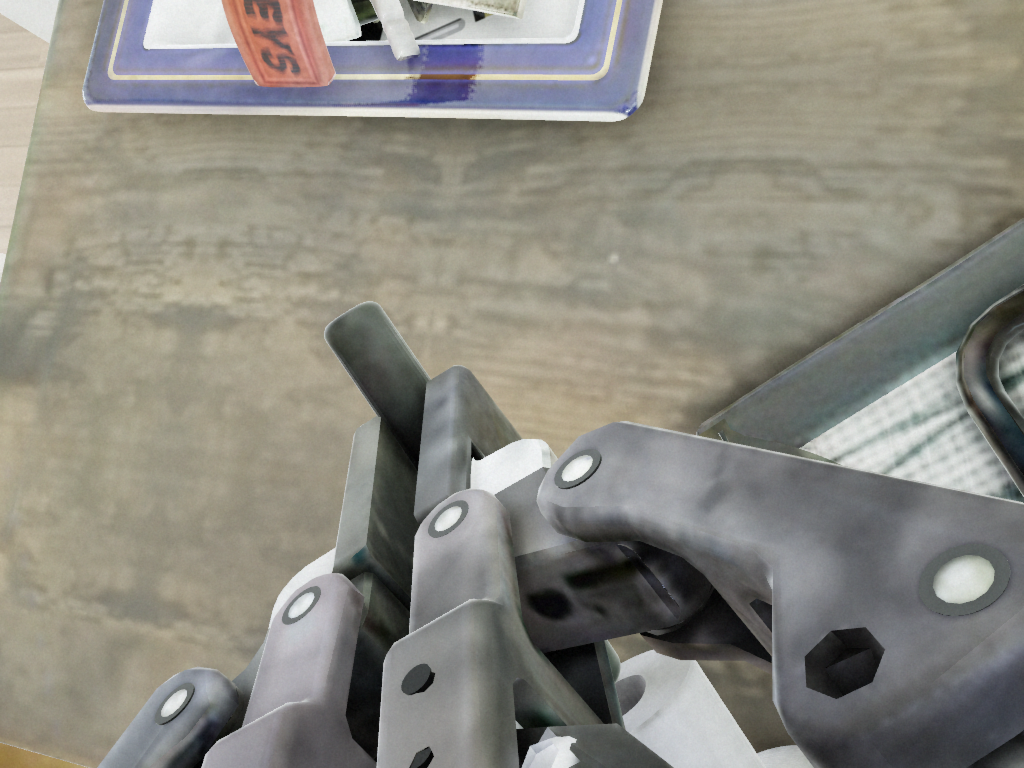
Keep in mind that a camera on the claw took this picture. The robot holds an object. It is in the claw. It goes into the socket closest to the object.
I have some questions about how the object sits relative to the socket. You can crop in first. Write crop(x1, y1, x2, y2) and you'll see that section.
crop(560, 630, 680, 750)
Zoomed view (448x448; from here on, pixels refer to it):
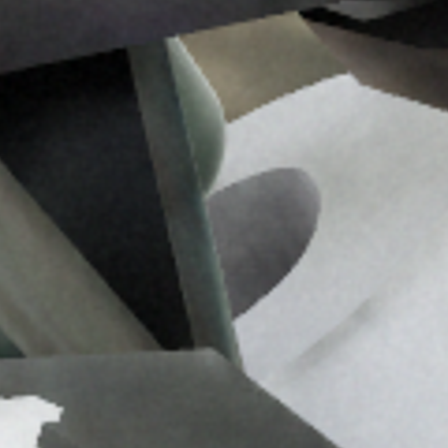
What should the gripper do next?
Move the object 1 mm right and 2 mm closer to the camera. Then guide it straight in.
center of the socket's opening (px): (207, 264)
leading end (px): (148, 208)
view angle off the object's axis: 71 degrees
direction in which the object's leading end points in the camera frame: [0.56, 0.83, 0.05]
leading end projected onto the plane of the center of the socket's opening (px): (181, 258)
